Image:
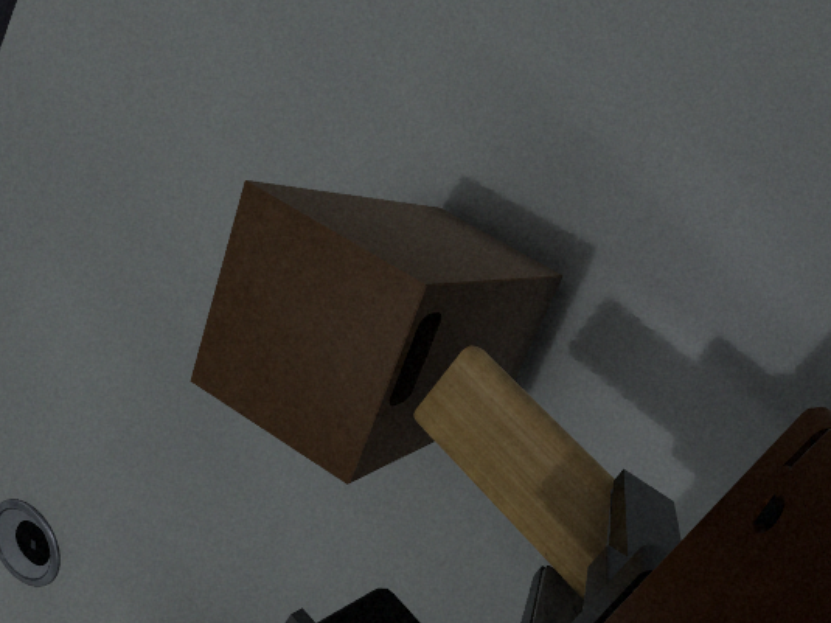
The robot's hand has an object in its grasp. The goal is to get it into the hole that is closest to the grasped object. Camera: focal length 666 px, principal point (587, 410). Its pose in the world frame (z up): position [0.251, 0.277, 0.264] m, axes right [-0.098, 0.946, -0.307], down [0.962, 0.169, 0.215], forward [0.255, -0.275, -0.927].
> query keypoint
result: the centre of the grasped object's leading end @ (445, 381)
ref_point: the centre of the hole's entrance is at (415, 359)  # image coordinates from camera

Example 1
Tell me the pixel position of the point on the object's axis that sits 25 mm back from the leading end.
(502, 439)

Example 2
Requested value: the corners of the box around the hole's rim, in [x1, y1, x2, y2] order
[389, 312, 441, 405]

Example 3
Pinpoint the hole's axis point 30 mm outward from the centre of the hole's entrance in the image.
(501, 411)

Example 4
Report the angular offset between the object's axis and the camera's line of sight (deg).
65

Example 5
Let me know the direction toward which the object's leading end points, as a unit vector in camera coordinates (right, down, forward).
[-0.70, -0.67, 0.26]

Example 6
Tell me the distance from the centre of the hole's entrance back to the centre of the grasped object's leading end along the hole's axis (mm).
10.1

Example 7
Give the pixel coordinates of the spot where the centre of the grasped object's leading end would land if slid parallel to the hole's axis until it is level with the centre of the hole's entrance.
(417, 364)

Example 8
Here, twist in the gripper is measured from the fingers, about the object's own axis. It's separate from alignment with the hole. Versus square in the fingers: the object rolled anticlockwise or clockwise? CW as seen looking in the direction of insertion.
Clockwise

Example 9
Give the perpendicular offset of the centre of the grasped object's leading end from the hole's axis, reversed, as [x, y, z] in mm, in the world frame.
[-1.7, 0.6, 2.1]

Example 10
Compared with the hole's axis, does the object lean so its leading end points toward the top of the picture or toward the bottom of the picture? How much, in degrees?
13 degrees up

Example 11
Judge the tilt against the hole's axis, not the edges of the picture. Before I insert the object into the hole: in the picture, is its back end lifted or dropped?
Dropped

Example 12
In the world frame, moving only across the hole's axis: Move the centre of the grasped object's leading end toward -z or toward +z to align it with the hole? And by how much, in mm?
2.1 mm +z

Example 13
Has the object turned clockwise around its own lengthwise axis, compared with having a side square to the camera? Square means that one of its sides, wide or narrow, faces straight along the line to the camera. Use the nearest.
No

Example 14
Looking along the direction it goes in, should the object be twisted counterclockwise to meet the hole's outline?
Yes.

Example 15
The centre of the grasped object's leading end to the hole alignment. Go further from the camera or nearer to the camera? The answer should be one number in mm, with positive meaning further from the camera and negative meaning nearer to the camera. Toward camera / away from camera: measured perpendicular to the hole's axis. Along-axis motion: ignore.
-2.7

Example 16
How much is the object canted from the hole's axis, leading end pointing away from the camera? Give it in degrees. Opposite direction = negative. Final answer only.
5

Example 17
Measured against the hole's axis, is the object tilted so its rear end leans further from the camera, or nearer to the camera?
Nearer

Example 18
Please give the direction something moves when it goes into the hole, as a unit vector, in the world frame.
[-0.36, -0.93, 0.00]
